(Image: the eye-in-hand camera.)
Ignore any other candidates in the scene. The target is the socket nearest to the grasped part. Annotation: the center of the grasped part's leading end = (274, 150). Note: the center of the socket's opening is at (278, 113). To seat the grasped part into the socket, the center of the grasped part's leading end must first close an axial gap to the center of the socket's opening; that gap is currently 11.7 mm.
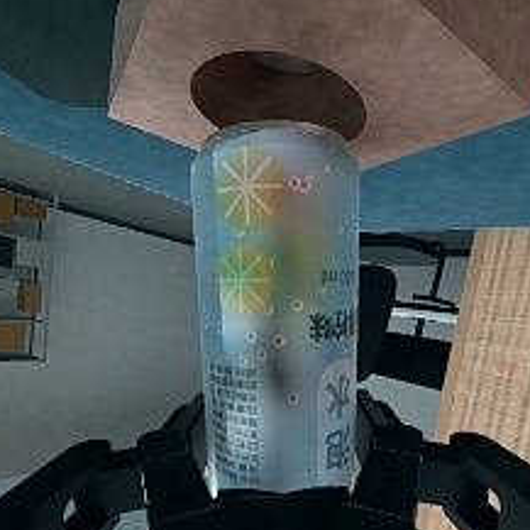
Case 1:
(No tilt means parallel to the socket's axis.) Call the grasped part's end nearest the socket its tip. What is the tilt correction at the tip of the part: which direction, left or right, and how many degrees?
Right, 10°

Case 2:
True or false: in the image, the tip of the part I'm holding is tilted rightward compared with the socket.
False

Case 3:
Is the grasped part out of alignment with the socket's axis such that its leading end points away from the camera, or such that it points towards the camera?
towards

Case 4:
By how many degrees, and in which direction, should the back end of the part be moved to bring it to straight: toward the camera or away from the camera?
4°, toward the camera

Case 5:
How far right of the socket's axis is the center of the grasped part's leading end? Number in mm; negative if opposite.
0.4

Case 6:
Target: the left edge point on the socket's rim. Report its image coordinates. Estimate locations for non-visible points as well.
(189, 94)

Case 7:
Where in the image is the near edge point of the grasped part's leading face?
(280, 118)

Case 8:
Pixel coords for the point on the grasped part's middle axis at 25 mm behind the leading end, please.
(275, 229)

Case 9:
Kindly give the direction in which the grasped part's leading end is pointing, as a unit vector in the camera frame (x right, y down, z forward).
[-0.01, -0.98, -0.19]

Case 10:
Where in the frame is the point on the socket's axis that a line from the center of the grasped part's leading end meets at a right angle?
(273, 150)

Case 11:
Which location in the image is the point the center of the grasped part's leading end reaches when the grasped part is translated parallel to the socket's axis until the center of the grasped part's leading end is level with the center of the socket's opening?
(279, 113)

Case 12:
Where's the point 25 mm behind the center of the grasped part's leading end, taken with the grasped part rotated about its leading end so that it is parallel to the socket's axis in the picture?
(263, 227)
